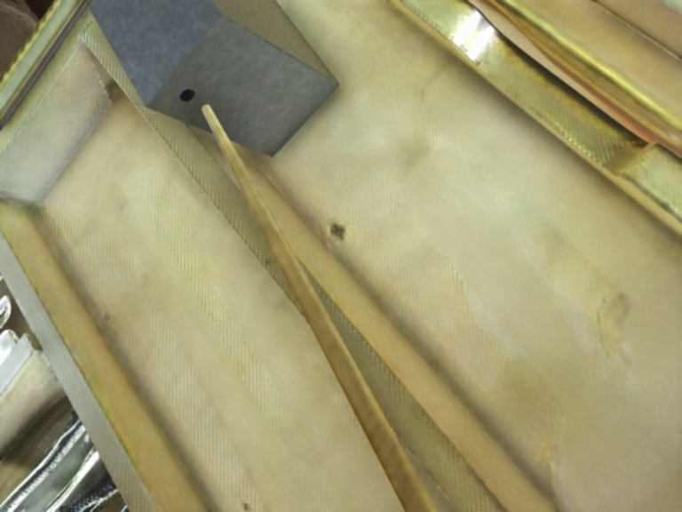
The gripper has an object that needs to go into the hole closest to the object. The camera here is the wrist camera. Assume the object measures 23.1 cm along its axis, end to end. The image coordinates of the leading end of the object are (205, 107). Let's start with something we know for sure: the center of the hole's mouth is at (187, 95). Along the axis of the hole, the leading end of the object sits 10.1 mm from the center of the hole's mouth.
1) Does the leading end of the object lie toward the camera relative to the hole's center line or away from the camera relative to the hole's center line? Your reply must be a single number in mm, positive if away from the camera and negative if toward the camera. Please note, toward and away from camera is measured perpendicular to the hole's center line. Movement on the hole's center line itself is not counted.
-1

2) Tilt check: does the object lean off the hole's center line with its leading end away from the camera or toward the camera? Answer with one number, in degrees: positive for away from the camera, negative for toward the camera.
0

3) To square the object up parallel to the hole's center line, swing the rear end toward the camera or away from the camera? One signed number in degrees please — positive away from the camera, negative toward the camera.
0

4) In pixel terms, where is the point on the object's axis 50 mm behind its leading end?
(266, 221)

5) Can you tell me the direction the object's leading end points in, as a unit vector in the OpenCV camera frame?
[-0.45, -0.77, 0.45]

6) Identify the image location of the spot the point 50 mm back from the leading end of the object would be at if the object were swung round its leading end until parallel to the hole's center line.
(273, 216)
